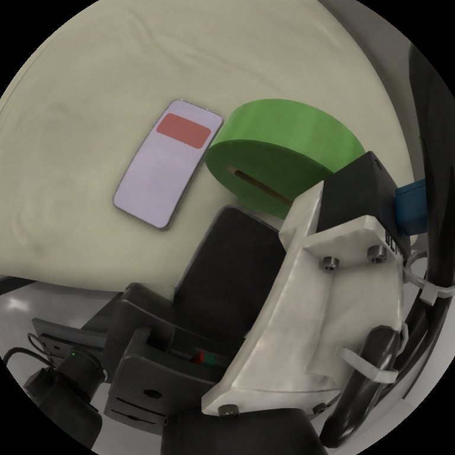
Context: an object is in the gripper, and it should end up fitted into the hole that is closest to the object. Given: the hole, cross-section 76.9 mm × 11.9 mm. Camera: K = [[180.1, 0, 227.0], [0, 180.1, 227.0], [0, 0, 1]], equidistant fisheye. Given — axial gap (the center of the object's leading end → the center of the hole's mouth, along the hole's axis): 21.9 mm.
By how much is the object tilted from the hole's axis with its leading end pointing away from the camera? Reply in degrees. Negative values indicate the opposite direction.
-6.2
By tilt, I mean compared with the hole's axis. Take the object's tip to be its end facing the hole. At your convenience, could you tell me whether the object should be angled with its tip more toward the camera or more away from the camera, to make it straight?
Away
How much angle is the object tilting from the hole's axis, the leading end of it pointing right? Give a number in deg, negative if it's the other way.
5.6
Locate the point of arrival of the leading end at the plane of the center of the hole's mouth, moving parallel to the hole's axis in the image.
(278, 198)
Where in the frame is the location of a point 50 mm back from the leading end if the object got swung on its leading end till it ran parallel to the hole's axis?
(239, 283)
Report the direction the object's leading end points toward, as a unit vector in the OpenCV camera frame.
[0.50, -0.87, -0.05]
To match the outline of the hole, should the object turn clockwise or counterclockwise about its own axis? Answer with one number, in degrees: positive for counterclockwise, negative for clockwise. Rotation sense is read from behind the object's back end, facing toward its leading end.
0.1
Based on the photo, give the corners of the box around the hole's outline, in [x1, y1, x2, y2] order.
[233, 169, 319, 220]
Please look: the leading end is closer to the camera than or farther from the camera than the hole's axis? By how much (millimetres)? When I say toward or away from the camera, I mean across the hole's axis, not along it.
Unclear from this view: probably between 1.0 mm farther and 11.0 mm farther. A closer look or another angle would help.
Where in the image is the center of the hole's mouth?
(279, 197)
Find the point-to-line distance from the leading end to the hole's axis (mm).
4.1 mm
